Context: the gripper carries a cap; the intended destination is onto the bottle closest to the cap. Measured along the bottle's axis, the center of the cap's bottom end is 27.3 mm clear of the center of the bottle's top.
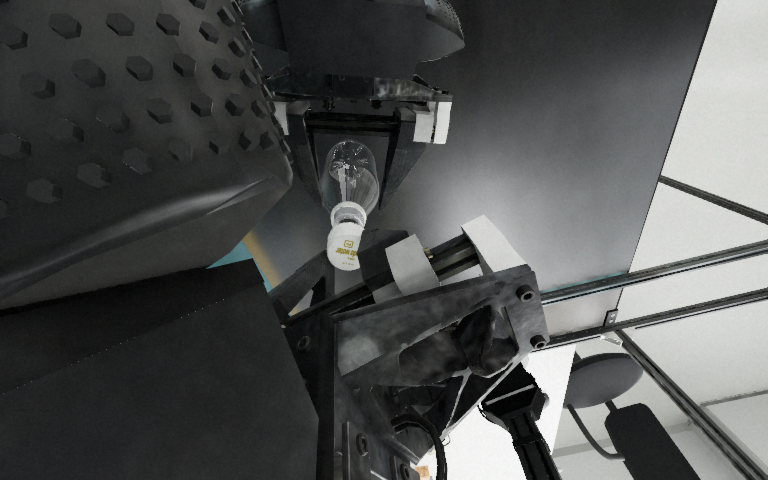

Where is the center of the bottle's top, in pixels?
[347, 230]
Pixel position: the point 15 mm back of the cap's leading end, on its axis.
[348, 250]
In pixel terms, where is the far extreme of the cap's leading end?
[347, 258]
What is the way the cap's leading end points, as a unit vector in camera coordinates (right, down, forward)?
[-0.12, -0.48, 0.87]
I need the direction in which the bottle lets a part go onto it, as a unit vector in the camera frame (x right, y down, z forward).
[-0.09, -0.54, 0.84]
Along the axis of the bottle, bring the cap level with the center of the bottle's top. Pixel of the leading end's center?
[349, 222]
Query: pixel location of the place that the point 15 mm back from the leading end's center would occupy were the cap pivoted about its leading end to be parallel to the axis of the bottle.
[348, 252]
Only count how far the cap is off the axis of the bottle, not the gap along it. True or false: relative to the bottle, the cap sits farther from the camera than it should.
False
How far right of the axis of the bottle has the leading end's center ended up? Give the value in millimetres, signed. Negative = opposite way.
1
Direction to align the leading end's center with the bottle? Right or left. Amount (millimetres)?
Left, 1 mm
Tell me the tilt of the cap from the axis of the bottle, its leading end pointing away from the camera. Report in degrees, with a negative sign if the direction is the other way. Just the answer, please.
4.0
